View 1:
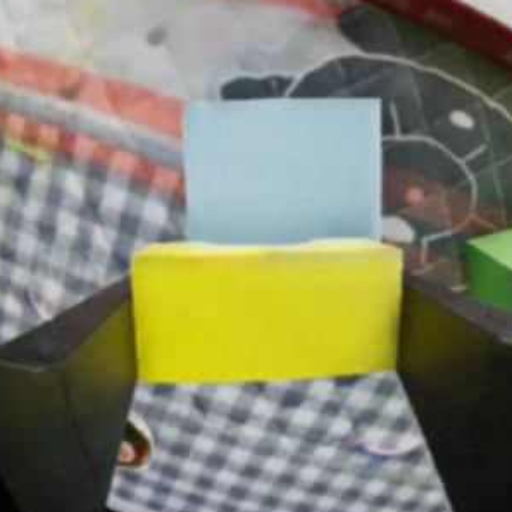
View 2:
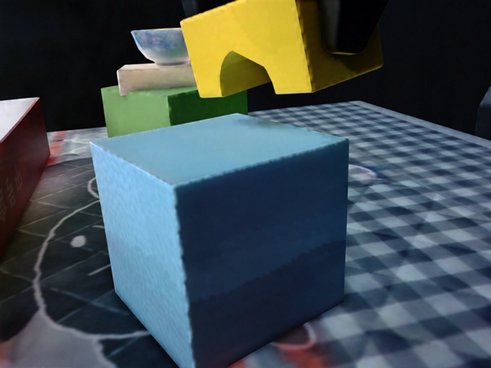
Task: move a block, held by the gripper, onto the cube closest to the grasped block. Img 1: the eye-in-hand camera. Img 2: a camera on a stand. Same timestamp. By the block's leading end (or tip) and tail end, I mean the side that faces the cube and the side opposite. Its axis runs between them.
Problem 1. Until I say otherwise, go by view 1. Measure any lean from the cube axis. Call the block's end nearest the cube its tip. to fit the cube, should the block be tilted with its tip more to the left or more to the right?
right
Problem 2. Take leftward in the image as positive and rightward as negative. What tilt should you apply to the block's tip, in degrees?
-7°
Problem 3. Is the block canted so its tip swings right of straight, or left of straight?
Left
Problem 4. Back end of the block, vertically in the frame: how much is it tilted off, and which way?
8°, up
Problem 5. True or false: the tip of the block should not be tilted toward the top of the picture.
False
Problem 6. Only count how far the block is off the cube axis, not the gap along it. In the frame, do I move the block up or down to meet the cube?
up
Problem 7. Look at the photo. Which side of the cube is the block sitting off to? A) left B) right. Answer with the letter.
A
